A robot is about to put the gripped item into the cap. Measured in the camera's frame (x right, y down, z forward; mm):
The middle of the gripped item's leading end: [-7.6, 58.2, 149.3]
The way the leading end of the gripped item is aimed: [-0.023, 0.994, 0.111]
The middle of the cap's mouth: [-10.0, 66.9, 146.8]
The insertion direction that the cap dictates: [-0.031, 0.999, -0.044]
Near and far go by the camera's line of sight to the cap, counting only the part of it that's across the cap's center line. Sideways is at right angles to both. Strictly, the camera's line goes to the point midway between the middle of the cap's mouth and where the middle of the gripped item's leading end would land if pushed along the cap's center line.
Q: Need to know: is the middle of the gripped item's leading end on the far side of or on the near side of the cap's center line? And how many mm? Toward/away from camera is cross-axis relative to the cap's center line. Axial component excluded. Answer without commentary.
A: 2 mm to the far side
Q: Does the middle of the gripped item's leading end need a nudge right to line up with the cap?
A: no
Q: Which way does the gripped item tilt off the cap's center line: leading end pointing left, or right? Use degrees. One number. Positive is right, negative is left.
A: 1
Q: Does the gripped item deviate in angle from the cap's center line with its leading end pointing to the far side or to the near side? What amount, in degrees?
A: 9° to the far side
